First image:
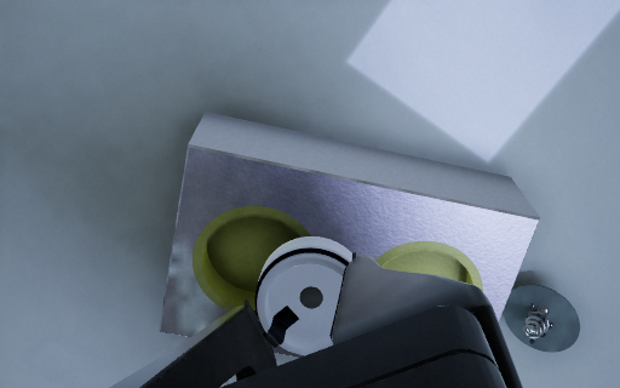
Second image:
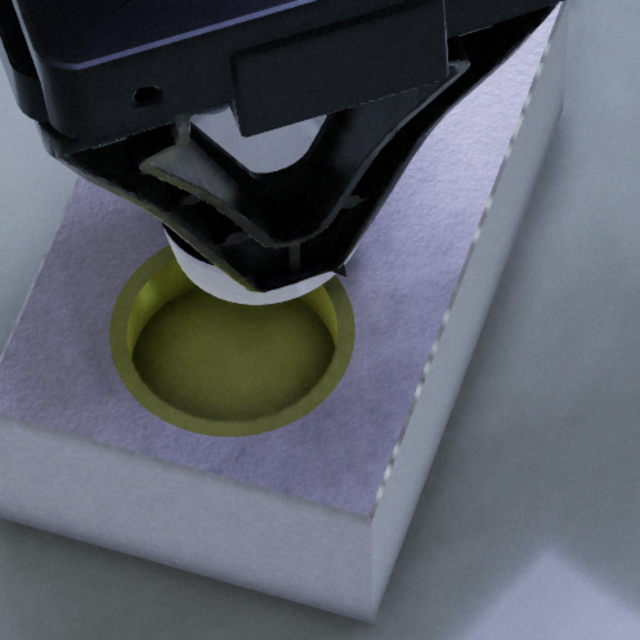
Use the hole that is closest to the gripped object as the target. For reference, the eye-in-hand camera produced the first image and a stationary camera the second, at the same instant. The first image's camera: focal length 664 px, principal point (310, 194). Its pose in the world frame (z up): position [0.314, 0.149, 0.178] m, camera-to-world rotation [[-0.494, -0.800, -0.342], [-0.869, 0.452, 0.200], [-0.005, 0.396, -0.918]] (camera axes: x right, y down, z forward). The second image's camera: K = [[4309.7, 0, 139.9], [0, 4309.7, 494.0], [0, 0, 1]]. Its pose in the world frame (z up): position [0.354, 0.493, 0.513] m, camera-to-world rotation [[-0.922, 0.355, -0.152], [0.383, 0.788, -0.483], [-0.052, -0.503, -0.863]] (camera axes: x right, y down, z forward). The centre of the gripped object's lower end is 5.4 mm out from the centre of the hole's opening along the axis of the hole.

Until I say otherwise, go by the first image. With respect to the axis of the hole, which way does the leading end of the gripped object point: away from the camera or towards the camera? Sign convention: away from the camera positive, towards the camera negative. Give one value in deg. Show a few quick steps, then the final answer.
Leading end at (312, 287)
10 mm back along its center line: (310, 302)
If it were straight, that would be at (312, 309)
The difference has a component of 6.3 px towards the camera
At about 3.59 px/mm, that's 6.3 / 3.59 = 1.8 mm
Its rear end leans asin(1.8 / 10) = 10° that way, so its leading end points away from the camera
So: 10

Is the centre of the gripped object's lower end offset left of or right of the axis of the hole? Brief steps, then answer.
Leading end at (312, 287), hole at (255, 264)
Gap along the axis ≈ 5.4 mm
Pushed straight in, it lands at (312, 276)
Its miss has a component of 57.5 px right
Scale that way ≈ 3.86 px/mm
Offset = 57.5 / 3.86 = 14.9 mm
So: right

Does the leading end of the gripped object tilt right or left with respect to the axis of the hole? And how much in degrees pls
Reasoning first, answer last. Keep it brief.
Leading end at (312, 287)
10 mm back along its center line: (310, 302)
If it were straight, that would be at (312, 309)
The difference has a component of 2.5 px left
At about 4.2 px/mm, that's 2.5 / 4.2 = 0.6 mm
Its rear end leans asin(0.6 / 10) = 3° that way, so its leading end points right
So: 3 degrees right

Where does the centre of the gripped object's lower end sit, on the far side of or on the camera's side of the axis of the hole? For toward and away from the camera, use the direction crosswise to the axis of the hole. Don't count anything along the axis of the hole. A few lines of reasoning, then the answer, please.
The first image: leading end at (312, 287), hole at (255, 264)
The second image: leading end at (269, 219), hole at (232, 331)
Let g be the gap along the axis, d the offset away from the first image's camera, and s the offset to the right in the first image
s ≈ 14.9 mm
In the first image it looks 3.5 mm out along the axis: 0.5 g + 0.87 d - 0.08 s = 3.5
In the second image it looks 14.6 mm out along the axis: 0.54 g - 0.21 d + 0.82 s = 14.6
Solving: g = 5.3 mm, d = 2.3 mm
So: far side
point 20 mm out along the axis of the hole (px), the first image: (249, 306)
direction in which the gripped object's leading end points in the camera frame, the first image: [0.05, -0.22, 0.97]
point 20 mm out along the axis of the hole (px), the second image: (226, 248)
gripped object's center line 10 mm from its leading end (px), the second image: (253, 179)
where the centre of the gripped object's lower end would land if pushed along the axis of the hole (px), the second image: (270, 242)
